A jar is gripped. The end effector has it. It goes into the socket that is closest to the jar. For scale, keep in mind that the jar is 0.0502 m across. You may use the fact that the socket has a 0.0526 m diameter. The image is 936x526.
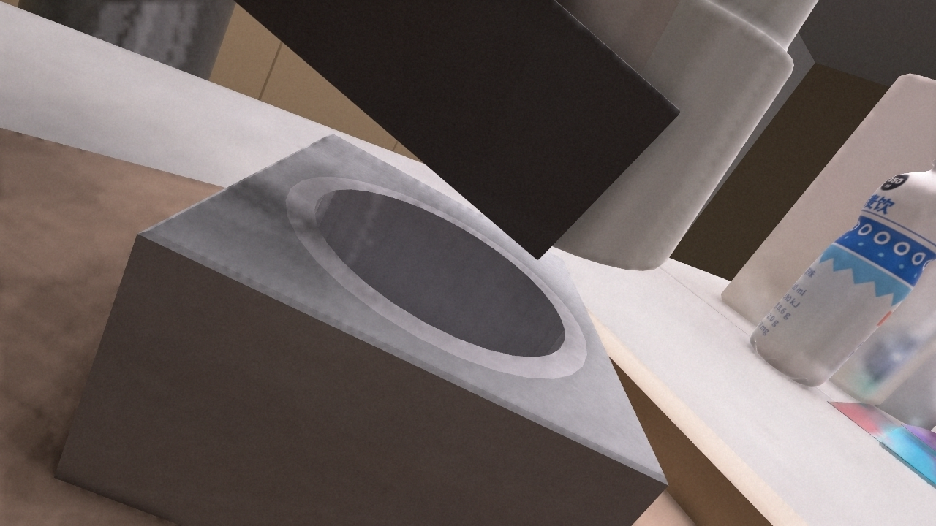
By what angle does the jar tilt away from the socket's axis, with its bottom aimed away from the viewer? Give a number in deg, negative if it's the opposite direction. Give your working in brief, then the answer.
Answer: If it were straight, the jar would be seen about 82° from end-on
It's seen about 75° from end-on
Its rear end leans 82 - 75 = 7° toward the viewer, so its bottom points away from the viewer
Answer: 7
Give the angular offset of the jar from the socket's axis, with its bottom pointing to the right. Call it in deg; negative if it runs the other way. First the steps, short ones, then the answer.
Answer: Bottom at (545, 200)
30 mm back along its center line: (623, 48)
If it were straight, that would be at (636, 57)
The difference has a component of 16.1 px to the left
At about 5.7 px/mm, that's 16.1 / 5.7 = 2.8 mm
Its rear end leans asin(2.8 / 30) = 5° that way, so its bottom points to the right
Answer: 5
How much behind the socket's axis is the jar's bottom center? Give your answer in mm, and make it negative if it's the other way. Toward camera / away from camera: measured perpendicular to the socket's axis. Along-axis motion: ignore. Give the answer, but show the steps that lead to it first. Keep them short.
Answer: Bottom at (545, 200), socket at (447, 263)
Gap along the axis ≈ 18.6 mm
Pushed straight in, it lands at (497, 275)
Its miss has a component of 15.4 px away from the viewer
Scale that way ≈ 1.62 px/mm
Offset = 15.4 / 1.62 = 9.5 mm
Answer: 9.5
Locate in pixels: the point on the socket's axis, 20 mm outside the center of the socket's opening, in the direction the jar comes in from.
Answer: (500, 172)
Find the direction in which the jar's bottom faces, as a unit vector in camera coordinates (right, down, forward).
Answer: [-0.39, 0.82, 0.42]
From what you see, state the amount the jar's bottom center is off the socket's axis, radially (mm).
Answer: 13.7
